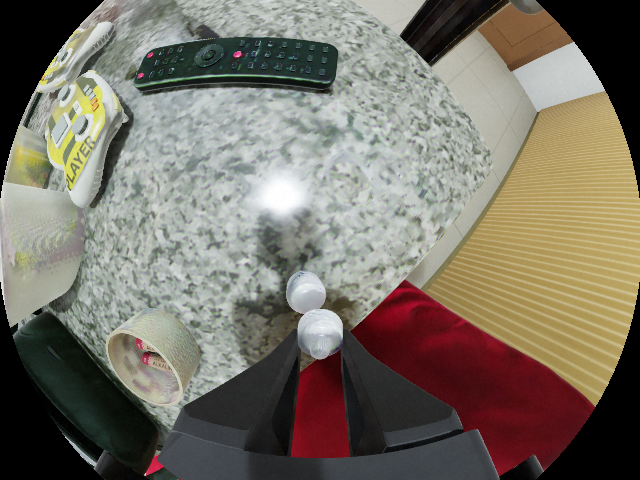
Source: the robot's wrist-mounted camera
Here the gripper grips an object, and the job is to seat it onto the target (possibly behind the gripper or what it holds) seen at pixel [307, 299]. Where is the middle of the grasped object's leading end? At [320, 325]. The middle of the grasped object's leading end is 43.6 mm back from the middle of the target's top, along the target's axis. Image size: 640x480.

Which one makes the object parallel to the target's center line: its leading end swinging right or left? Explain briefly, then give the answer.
Leading end at [320, 325]
20 mm back along its center line: [319, 352]
If it were straight, that would be at [327, 346]
The difference has a component of 9.2 px left
At about 2.27 px/mm, that's 9.2 / 2.27 = 4.1 mm
Its back end leans asin(4.1 / 20) = 12° that way, so its leading end points right
Answer: Left
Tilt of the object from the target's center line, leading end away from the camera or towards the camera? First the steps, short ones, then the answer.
Leading end at [320, 325]
20 mm back along its center line: [319, 352]
If it were straight, that would be at [327, 346]
The difference has a component of 4.7 px away from the camera
At about 1.78 px/mm, that's 4.7 / 1.78 = 2.6 mm
Its back end leans asin(2.6 / 20) = 7° that way, so its leading end points towards the camera
Answer: Towards
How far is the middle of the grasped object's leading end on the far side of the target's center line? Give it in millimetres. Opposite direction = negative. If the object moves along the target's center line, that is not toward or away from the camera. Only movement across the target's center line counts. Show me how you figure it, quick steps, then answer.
Leading end at [320, 325], target at [307, 299]
Gap along the axis ≈ 43.6 mm
Pushed straight on, it lands at [311, 296]
Its miss has a component of 1.7 px towards the camera
Scale that way ≈ 1.31 px/mm
Offset = 1.7 / 1.31 = 1.3 mm
Answer: -1.3
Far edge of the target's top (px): [310, 310]
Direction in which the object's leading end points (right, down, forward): [0.02, -0.28, 0.96]
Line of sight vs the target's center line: 22°
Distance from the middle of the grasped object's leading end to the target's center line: 3.3 mm
